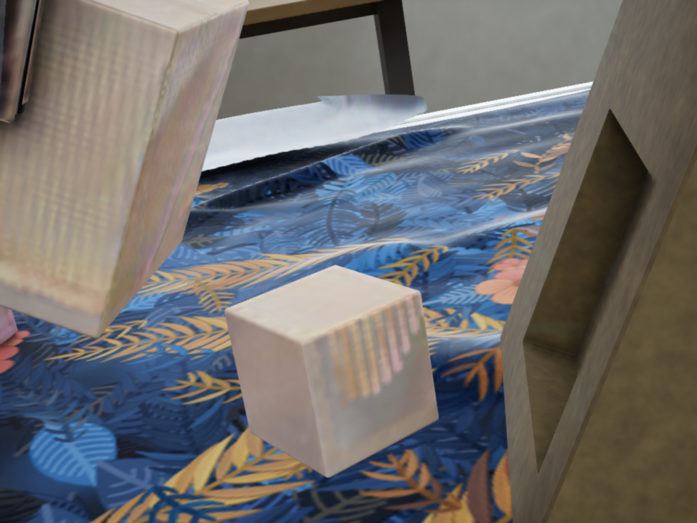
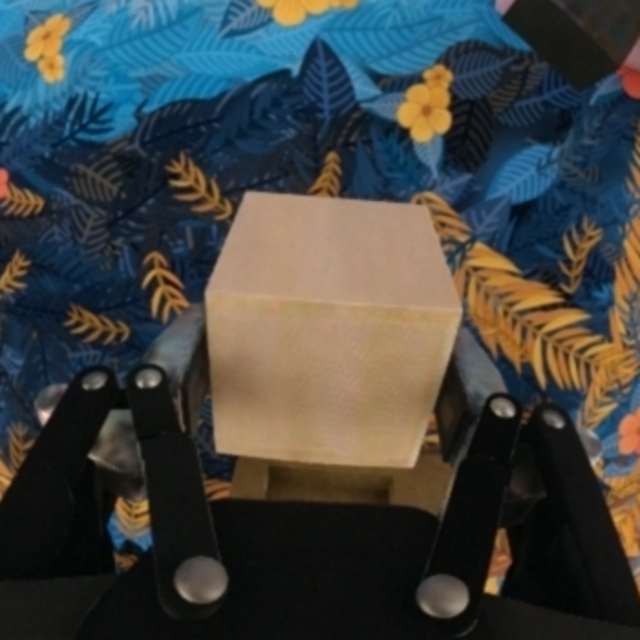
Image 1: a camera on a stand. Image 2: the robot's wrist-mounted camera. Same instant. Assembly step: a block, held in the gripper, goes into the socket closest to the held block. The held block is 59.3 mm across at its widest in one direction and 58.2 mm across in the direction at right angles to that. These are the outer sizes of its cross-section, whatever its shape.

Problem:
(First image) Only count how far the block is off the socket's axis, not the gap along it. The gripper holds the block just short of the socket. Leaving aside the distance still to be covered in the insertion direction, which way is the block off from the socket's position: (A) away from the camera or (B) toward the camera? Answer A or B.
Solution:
B

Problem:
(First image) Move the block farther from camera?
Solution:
Yes

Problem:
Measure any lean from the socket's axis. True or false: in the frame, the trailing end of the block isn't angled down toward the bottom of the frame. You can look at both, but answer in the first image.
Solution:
True

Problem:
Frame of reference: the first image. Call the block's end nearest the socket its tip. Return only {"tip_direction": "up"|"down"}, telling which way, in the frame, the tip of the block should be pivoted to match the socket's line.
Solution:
{"tip_direction": "up"}
